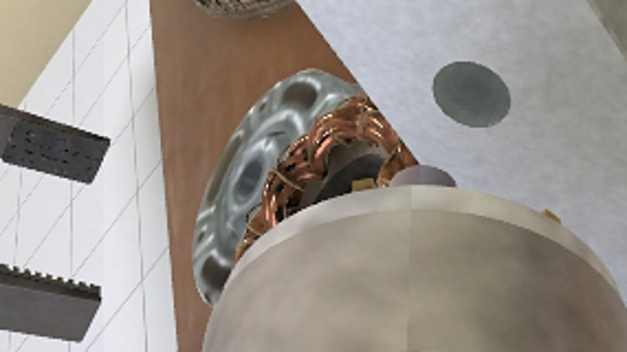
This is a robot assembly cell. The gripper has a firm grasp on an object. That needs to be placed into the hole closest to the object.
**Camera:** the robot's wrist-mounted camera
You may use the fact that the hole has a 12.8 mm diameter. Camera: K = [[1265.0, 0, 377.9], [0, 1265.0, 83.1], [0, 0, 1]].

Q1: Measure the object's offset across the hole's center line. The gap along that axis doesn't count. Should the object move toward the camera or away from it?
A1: away
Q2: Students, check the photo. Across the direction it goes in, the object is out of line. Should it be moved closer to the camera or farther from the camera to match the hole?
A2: Farther
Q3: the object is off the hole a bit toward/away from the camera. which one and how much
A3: toward, 3 mm
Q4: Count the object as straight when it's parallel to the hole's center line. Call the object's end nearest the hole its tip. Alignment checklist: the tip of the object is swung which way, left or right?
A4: left
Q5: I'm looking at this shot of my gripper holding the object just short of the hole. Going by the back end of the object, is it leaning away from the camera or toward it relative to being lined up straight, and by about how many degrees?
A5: Toward the camera, 6.1°
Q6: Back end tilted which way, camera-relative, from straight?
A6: Toward the camera.
